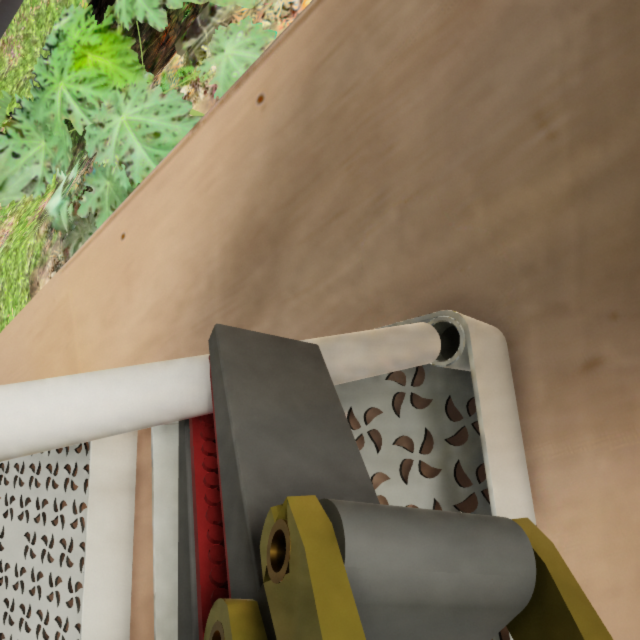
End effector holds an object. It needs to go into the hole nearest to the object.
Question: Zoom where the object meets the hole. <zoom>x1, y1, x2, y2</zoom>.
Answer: <zoom>290, 250, 500, 460</zoom>
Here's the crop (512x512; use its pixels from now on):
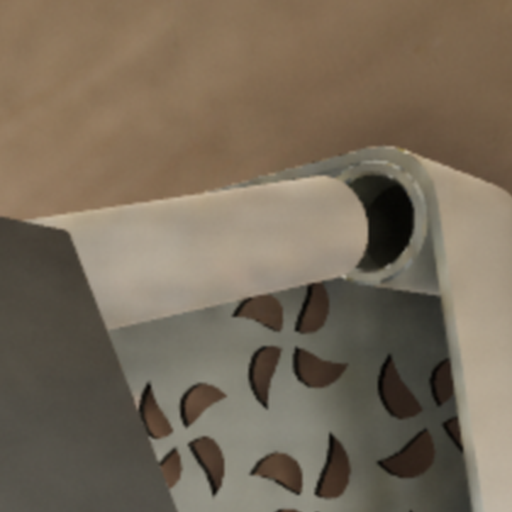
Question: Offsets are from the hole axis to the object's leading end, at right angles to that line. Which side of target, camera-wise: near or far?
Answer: Near.
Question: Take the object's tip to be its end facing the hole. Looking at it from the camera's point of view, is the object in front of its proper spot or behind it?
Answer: front
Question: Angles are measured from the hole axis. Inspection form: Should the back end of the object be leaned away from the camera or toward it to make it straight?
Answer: The back end should be leaned 2.3° toward the camera.
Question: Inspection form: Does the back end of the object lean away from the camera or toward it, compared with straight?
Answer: The back end leans 2.3° away from the camera.
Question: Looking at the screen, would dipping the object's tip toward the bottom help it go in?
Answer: Yes
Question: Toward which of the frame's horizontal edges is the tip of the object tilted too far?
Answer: Toward the top edge
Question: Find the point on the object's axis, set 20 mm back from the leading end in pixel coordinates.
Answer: (217, 247)
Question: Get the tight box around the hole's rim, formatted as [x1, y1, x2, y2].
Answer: [328, 174, 412, 269]
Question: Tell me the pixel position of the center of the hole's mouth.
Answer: (369, 221)
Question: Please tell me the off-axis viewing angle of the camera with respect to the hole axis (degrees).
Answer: 31.2
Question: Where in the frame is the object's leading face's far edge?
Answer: (286, 217)
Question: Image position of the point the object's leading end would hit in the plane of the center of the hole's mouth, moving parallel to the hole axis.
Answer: (392, 239)
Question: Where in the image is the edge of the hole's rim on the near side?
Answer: (411, 230)
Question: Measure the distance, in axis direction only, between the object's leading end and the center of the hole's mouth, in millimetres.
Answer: 15
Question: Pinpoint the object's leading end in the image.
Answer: (326, 226)
